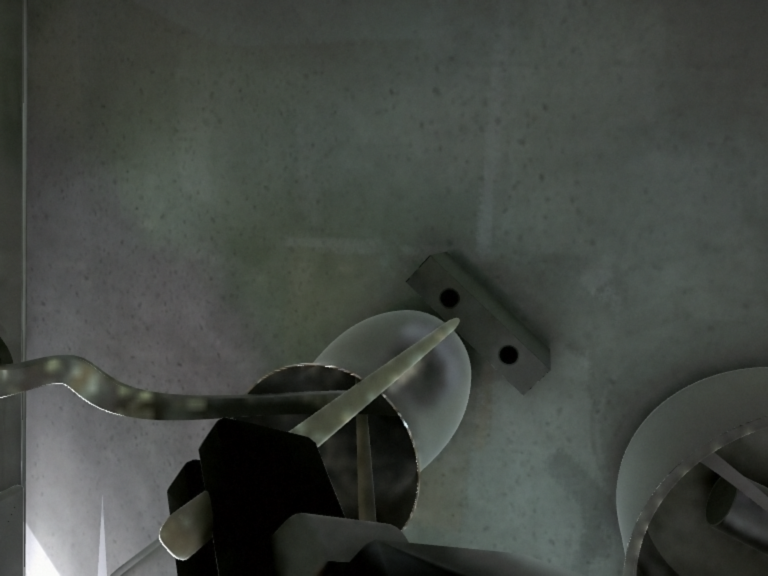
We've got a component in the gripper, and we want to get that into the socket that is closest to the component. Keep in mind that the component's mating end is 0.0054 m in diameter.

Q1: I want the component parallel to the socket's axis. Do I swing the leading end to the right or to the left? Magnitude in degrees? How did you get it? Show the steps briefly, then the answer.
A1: Leading end at (457, 320)
50 mm back along its center line: (437, 336)
If it were straight, that would be at (440, 337)
The difference has a component of 3.3 px to the left
At about 2.24 px/mm, that's 3.3 / 2.24 = 1.5 mm
Its back end leans asin(1.5 / 50) = 2° that way, so its leading end points to the right
So: left, 2°
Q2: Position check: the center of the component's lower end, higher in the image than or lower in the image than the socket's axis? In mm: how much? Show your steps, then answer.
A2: Leading end at (457, 320), socket at (449, 298)
Gap along the axis ≈ 9.5 mm
Pushed straight in, it lands at (460, 317)
Its miss has a component of 18.6 px toward the bottom of the picture
Scale that way ≈ 1.83 px/mm
Offset = 18.6 / 1.83 = 10.2 mm
So: lower, 10.2 mm
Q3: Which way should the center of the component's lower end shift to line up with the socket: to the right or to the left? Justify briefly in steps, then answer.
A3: Leading end at (457, 320), socket at (449, 298)
Gap along the axis ≈ 9.5 mm
Pushed straight in, it lands at (460, 317)
Its miss has a component of 11.2 px to the right
Scale that way ≈ 1.84 px/mm
Offset = 11.2 / 1.84 = 6.1 mm
So: left
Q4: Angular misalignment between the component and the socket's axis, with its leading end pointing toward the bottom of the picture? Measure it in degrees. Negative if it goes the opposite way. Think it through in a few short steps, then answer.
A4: Leading end at (457, 320)
50 mm back along its center line: (437, 336)
If it were straight, that would be at (440, 337)
The difference has a component of 1.4 px toward the top of the picture
At about 2.23 px/mm, that's 1.4 / 2.23 = 0.6 mm
Its back end leans asin(0.6 / 50) = 1° that way, so its leading end points toward the bottom of the picture
So: +1
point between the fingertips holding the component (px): (244, 458)
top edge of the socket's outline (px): (449, 289)
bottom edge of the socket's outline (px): (449, 307)
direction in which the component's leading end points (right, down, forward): [0.30, -0.09, 0.95]
